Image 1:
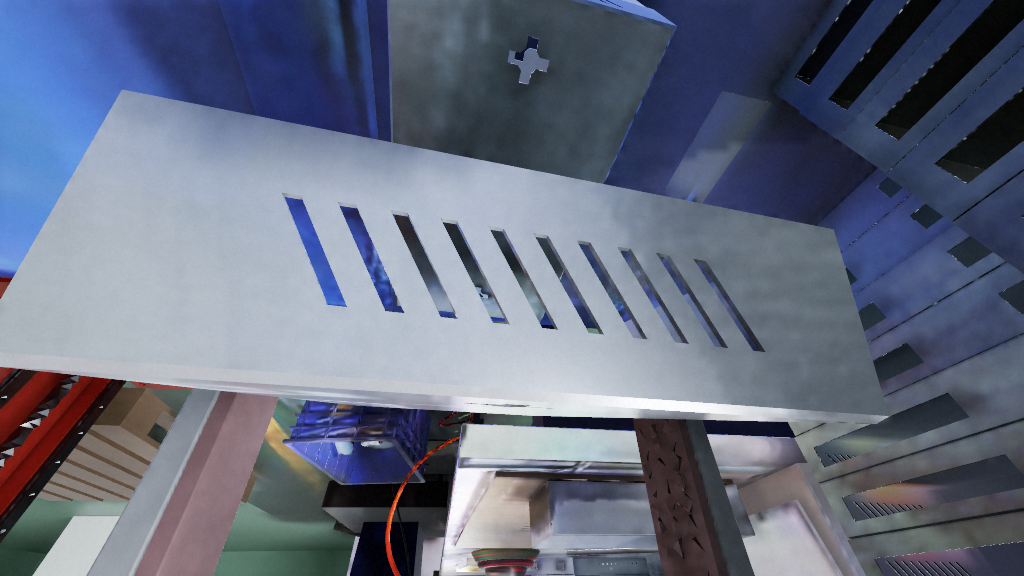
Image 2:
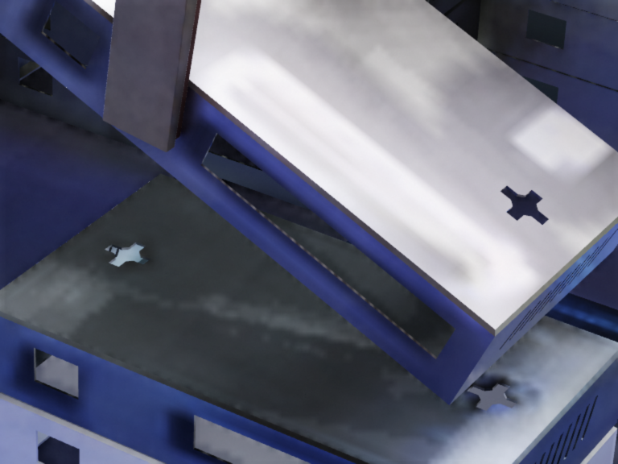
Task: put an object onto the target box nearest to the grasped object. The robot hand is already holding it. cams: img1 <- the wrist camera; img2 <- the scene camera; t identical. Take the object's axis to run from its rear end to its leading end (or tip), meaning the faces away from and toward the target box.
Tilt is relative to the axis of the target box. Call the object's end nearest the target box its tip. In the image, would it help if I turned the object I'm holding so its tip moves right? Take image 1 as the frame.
No
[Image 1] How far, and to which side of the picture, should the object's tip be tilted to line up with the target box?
2° to the left
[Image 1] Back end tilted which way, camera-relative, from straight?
Away from the camera.
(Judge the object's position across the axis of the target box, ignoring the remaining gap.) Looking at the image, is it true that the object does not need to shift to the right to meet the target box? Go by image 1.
No
